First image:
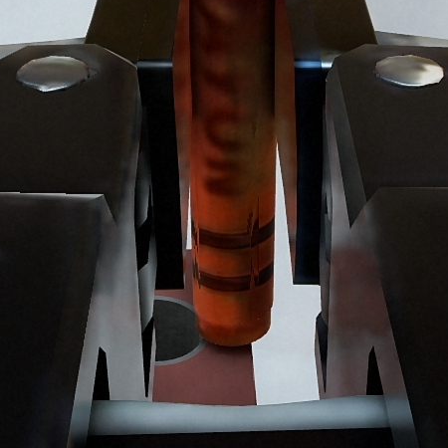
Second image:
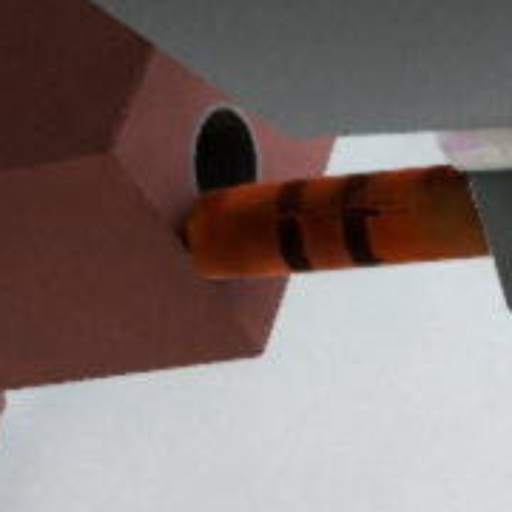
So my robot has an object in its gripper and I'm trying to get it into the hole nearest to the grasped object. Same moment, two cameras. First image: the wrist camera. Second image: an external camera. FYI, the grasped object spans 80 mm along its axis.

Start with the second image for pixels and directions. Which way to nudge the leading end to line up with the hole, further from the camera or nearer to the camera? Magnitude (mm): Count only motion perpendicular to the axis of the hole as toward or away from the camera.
7.8 mm further
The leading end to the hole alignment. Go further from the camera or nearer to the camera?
further
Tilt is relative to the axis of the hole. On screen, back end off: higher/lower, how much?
Lower, 3°
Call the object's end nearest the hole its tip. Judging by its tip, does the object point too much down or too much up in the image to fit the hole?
up
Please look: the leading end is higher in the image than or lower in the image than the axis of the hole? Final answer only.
lower
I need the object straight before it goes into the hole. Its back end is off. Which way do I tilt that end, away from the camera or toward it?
Toward the camera.
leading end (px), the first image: [233, 327]
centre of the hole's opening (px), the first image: [155, 329]
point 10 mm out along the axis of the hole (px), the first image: [156, 276]
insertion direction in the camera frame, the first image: [-0.08, 0.73, 0.68]
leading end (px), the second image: [204, 235]
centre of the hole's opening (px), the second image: [226, 165]
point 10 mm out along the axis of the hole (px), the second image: [313, 150]
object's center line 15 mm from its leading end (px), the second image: [349, 220]
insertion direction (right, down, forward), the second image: [-0.90, 0.09, 0.43]
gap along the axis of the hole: 1.0 mm
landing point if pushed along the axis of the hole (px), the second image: [195, 236]
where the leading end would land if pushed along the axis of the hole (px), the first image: [233, 332]
